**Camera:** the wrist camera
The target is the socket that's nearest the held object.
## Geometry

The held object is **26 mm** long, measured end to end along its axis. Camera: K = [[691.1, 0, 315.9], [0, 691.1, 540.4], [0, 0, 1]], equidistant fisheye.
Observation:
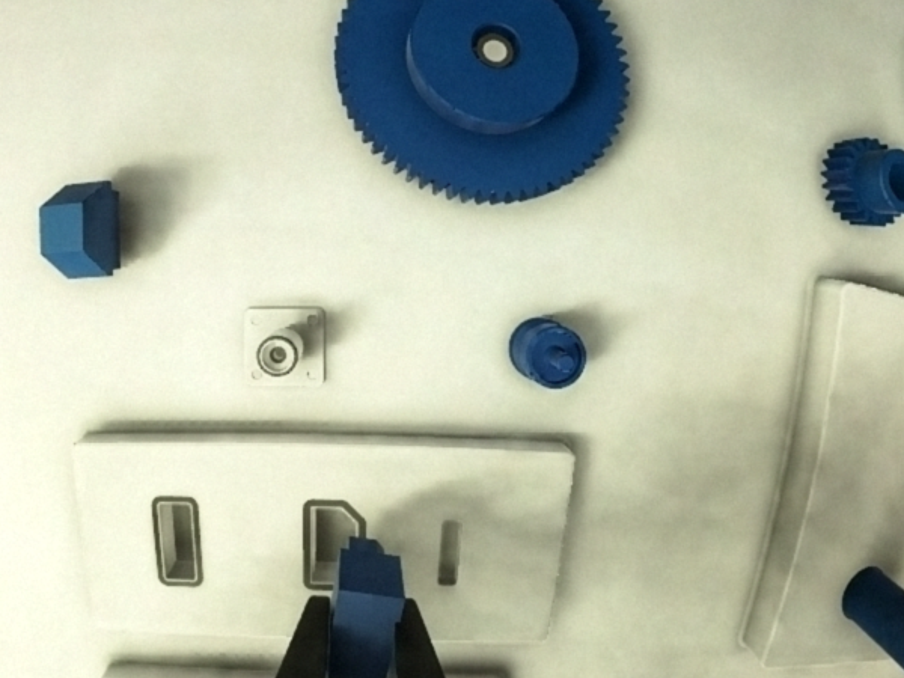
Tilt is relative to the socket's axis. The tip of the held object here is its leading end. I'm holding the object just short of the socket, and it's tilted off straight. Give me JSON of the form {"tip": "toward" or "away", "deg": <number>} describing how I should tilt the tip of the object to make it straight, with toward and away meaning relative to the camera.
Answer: {"tip": "away", "deg": 4}

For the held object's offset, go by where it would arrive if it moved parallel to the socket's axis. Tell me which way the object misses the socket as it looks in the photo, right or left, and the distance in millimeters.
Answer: Right, 6.2 millimeters

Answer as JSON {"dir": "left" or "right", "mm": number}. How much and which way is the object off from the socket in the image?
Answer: {"dir": "right", "mm": 6.2}

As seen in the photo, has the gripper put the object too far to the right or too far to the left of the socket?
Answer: It has put it too far to the right.

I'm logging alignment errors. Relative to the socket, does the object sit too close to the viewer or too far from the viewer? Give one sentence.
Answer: It sits too far from the viewer.

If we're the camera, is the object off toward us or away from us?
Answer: away from us

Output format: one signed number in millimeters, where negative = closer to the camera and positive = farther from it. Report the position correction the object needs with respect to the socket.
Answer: -1.3
